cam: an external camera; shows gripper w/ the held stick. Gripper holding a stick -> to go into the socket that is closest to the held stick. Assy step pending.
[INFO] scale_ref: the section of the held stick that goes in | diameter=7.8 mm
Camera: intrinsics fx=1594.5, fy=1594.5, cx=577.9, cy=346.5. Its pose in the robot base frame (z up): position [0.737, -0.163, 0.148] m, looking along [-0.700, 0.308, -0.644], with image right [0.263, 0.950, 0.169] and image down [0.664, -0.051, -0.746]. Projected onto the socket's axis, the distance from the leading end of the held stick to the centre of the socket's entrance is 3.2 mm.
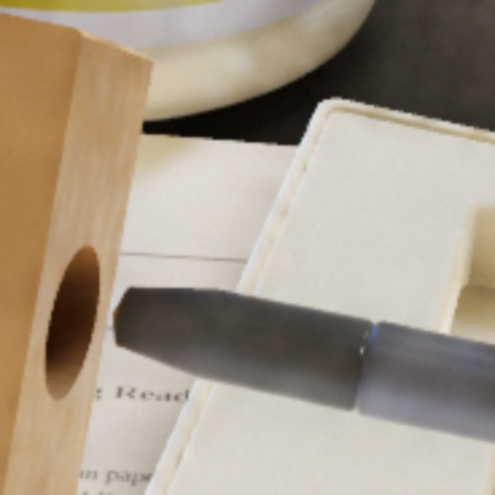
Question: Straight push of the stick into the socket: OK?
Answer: Yes. It's lined up and straight, so push it straight in.
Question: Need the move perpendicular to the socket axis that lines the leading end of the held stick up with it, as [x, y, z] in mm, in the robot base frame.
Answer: [0.4, -0.1, -1.5]
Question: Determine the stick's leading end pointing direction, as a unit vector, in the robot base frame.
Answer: [-0.36, -0.93, 0.02]
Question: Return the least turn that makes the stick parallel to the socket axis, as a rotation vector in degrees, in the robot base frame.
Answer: [1, 0, 0]
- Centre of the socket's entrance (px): (73, 323)
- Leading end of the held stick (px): (112, 313)
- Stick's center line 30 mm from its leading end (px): (464, 388)
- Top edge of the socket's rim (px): (89, 245)
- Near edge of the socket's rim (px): (49, 318)
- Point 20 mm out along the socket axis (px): (308, 370)
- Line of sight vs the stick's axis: 77 deg
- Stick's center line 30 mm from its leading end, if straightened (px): (465, 384)
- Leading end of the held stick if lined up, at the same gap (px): (111, 330)
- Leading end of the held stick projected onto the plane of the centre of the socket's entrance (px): (74, 306)
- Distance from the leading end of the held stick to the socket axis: 1.6 mm
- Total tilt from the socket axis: 1 deg
